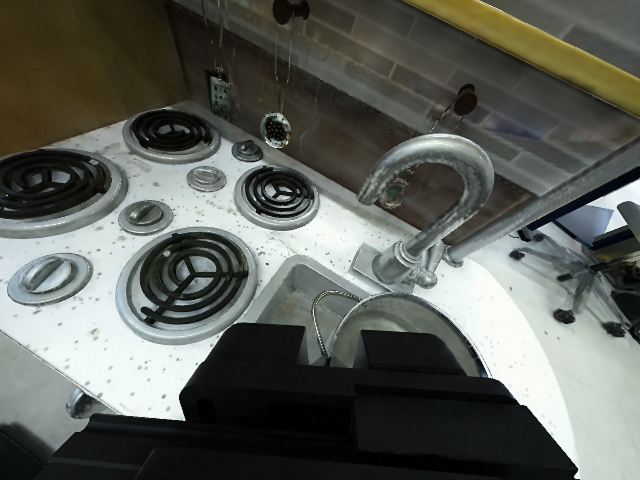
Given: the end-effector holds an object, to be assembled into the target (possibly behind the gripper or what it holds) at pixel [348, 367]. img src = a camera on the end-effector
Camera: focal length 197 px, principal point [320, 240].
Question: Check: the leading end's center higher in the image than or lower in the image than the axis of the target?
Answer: lower
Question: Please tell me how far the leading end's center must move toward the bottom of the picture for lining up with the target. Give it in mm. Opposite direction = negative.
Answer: -8.6
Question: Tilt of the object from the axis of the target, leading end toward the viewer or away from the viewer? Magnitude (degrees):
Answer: 4° away
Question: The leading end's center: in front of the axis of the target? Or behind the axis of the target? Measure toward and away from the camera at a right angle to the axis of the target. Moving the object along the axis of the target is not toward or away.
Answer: behind
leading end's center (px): [378, 378]
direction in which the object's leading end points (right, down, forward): [-0.18, 0.53, 0.83]
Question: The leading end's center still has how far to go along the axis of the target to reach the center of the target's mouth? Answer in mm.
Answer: Unclear at this size: probably 21 to 48 mm. A closer look would settle it.
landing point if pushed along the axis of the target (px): [362, 377]
